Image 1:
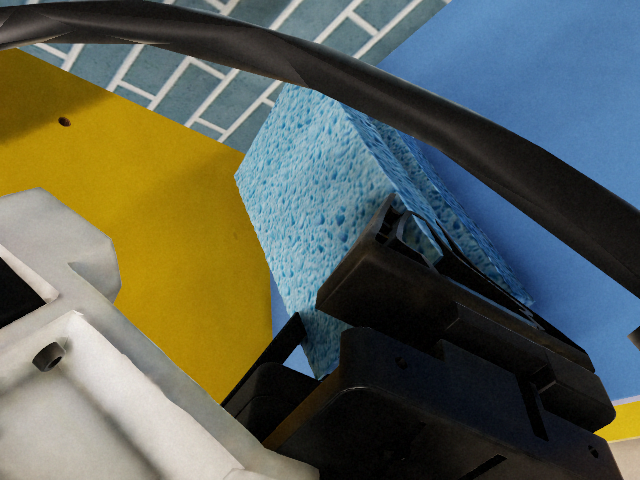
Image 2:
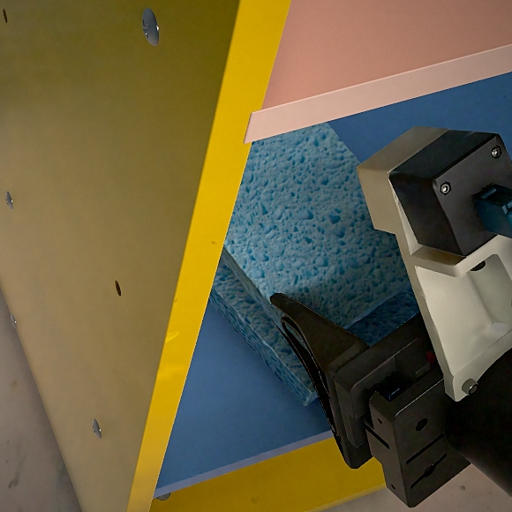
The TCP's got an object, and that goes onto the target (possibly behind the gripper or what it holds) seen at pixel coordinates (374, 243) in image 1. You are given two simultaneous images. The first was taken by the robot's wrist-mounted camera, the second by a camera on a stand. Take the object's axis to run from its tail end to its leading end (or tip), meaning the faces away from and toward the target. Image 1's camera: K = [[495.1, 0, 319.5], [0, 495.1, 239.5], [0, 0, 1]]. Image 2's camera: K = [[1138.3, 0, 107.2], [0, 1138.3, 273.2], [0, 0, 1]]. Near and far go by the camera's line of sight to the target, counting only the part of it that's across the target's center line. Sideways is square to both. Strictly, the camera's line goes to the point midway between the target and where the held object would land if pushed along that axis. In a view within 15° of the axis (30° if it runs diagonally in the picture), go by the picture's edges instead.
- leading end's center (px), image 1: [335, 209]
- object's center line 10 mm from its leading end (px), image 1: [316, 206]
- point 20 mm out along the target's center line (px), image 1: [342, 231]
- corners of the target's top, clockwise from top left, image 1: [380, 107], [515, 292], [366, 412], [289, 214]
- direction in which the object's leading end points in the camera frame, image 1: [0.78, 0.09, 0.62]
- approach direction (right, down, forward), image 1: [0.74, 0.27, 0.62]
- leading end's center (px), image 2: [284, 212]
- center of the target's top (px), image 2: [283, 255]
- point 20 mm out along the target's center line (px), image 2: [291, 232]
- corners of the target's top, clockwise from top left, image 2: [139, 208], [259, 132], [432, 303], [311, 395]
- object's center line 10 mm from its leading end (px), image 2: [288, 204]
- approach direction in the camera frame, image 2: [-0.05, 0.49, 0.87]
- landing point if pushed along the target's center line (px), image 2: [275, 238]
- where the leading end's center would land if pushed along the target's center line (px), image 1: [371, 225]
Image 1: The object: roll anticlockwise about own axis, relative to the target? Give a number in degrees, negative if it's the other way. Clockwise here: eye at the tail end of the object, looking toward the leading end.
-2
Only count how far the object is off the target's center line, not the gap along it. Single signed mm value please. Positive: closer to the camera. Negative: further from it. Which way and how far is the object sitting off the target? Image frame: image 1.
-6.3
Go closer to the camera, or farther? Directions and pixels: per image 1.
Closer.
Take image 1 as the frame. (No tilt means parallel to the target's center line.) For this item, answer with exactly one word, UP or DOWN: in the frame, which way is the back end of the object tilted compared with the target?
DOWN
